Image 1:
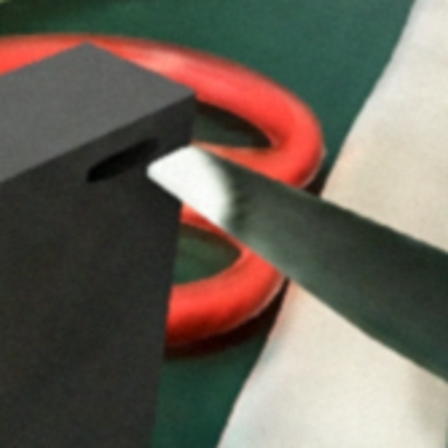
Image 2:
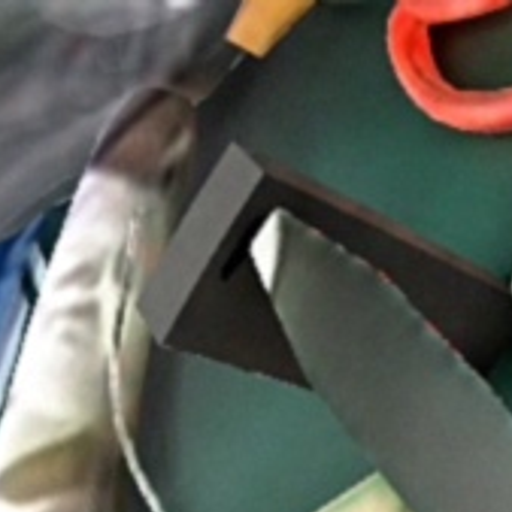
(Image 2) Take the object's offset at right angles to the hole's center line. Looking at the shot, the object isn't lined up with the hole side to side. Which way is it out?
Right
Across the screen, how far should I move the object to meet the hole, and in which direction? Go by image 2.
5 mm to the left
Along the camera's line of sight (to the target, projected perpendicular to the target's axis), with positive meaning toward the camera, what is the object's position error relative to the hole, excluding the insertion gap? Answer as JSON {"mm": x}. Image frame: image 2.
{"mm": 1}
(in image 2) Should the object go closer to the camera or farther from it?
Farther
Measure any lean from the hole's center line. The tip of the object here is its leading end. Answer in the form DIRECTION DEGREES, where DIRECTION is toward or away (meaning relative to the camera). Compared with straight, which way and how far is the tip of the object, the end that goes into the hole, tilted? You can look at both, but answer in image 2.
toward 3
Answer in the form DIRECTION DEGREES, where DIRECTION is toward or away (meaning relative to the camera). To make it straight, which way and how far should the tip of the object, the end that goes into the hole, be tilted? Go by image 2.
away 3
